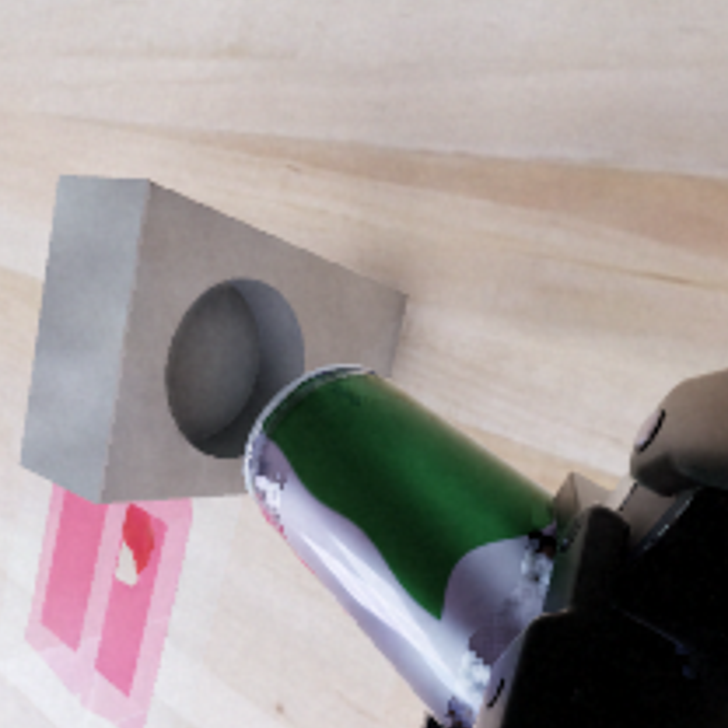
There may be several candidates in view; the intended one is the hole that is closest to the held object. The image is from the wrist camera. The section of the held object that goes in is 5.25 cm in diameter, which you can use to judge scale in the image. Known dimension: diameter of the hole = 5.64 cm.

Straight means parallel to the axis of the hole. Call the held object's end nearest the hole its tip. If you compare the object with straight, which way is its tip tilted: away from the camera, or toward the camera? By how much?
Away from the camera, 11 degrees
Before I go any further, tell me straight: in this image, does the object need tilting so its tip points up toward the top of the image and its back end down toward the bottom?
No
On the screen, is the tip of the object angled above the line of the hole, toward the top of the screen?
Yes
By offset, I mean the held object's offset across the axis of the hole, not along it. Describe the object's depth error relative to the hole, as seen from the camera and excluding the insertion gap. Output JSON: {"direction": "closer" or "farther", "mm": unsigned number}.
{"direction": "farther", "mm": 2.6}
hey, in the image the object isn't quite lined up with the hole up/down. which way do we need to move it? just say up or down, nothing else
up
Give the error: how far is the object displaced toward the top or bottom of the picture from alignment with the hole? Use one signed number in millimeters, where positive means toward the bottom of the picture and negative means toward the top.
+14.2 mm
